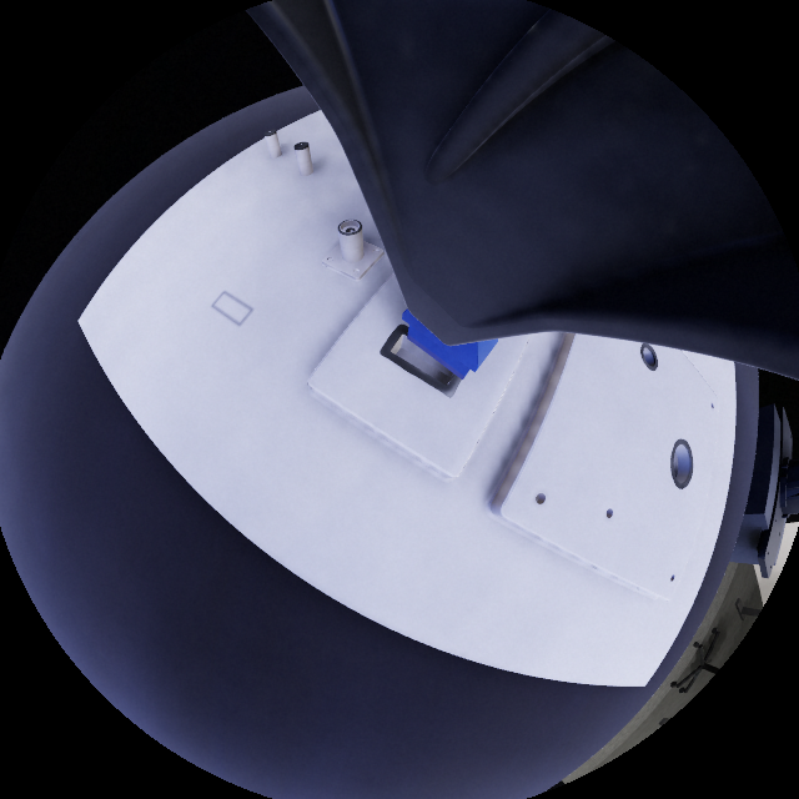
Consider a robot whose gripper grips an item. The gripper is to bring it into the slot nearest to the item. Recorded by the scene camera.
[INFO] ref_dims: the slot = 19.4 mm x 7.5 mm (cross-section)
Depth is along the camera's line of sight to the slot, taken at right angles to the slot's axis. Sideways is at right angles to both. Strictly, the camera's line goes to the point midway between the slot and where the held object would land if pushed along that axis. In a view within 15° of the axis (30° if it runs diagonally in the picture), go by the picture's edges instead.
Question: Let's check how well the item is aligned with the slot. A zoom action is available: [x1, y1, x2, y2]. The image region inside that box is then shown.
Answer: [370, 260, 550, 440]
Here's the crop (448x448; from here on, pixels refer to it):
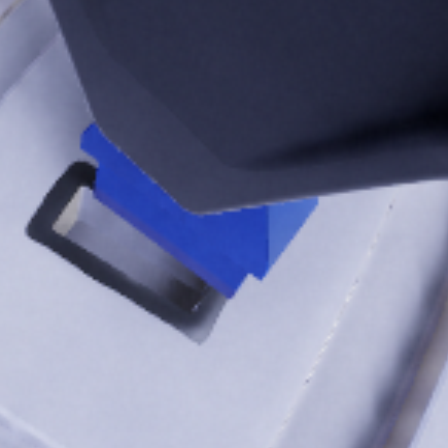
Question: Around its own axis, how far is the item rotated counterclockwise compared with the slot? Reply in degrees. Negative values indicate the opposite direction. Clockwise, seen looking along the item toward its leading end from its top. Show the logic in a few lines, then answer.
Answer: Across its leading end, its midline runs from (110, 177) to (247, 278)
Matched to the slot, that would run from (105, 183) to (252, 271)
So it's rolled about 7° clockwise
Answer: -7
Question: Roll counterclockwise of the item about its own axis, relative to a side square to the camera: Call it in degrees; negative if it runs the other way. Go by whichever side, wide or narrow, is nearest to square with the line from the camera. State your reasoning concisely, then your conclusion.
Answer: Across its leading end, its midline runs from (110, 177) to (247, 278)
Square to the camera, that would run from (98, 194) to (257, 260)
So it's rolled about 16° clockwise
Answer: -16
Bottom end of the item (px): (178, 226)
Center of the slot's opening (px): (136, 246)
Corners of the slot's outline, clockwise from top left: (83, 180), (223, 265), (192, 317), (49, 227)
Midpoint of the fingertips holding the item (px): (173, 119)
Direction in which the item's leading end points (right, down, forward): [-0.05, 0.30, 0.95]
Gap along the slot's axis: 7.7 mm
